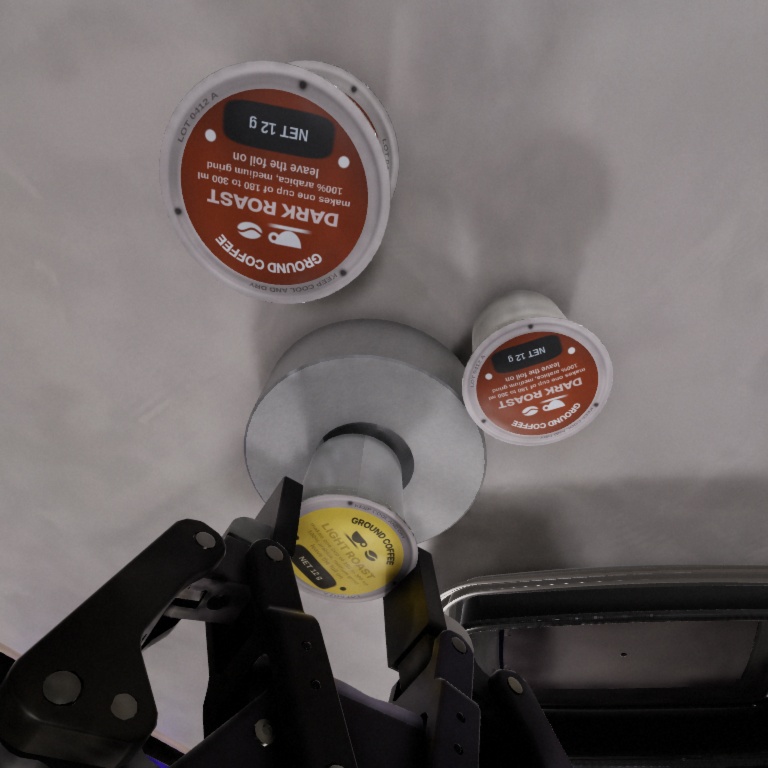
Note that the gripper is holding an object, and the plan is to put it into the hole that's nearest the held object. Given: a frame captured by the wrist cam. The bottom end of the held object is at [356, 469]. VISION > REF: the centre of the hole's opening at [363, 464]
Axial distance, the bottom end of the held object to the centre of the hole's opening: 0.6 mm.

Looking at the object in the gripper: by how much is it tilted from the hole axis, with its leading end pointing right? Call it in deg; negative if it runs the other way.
0
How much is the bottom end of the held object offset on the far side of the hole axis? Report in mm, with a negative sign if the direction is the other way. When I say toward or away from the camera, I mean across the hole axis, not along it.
3
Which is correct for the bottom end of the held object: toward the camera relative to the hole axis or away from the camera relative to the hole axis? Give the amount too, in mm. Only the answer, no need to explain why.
Away, 3 mm
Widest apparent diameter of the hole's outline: 100 px
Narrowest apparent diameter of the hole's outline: 79 px
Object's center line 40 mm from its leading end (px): [344, 542]
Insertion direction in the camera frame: [0.06, -0.49, 0.87]
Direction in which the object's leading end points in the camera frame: [0.05, -0.50, 0.87]
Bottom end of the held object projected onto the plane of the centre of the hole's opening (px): [356, 468]
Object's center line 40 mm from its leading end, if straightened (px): [343, 542]
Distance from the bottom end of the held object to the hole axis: 4 mm
